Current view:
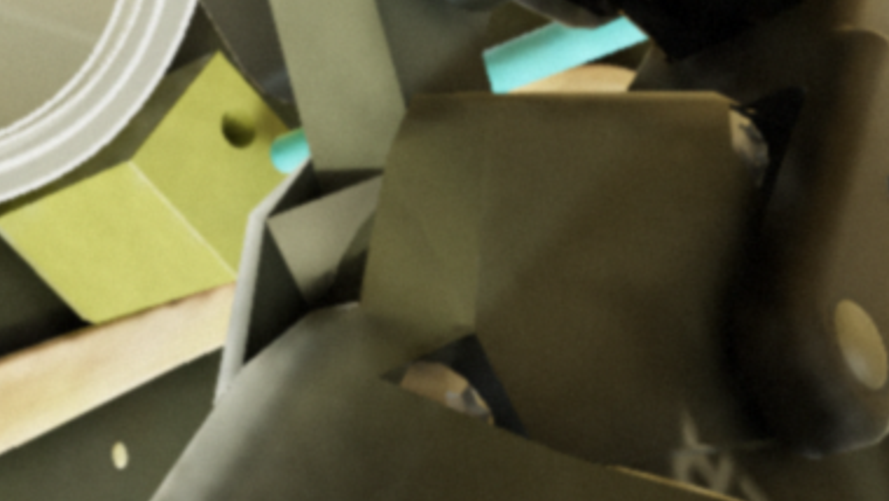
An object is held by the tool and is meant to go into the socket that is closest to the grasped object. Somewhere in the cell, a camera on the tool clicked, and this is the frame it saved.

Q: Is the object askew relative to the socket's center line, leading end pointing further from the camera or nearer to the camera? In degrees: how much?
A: Further, 1°

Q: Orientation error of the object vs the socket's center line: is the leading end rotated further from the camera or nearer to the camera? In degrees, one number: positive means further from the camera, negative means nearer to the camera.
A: 1

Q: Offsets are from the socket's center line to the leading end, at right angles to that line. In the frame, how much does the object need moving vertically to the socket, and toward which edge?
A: 7.8 mm, toward the top edge

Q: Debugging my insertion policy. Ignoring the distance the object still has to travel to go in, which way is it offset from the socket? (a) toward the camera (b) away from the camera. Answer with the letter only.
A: b

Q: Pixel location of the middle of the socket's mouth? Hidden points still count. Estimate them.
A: (238, 128)

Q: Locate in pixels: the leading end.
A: (283, 155)

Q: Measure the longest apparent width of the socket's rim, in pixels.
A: 42 px

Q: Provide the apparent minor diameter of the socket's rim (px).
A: 33 px

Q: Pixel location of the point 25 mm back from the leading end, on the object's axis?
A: (367, 122)

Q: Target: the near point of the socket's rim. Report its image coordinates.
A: (222, 134)

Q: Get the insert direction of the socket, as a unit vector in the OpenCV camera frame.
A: [-0.63, 0.31, 0.72]

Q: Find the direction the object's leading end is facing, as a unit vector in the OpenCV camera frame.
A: [-0.61, 0.30, 0.73]

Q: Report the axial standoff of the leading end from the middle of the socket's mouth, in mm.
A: 3.6 mm

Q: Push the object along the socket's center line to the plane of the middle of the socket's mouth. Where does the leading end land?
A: (271, 160)
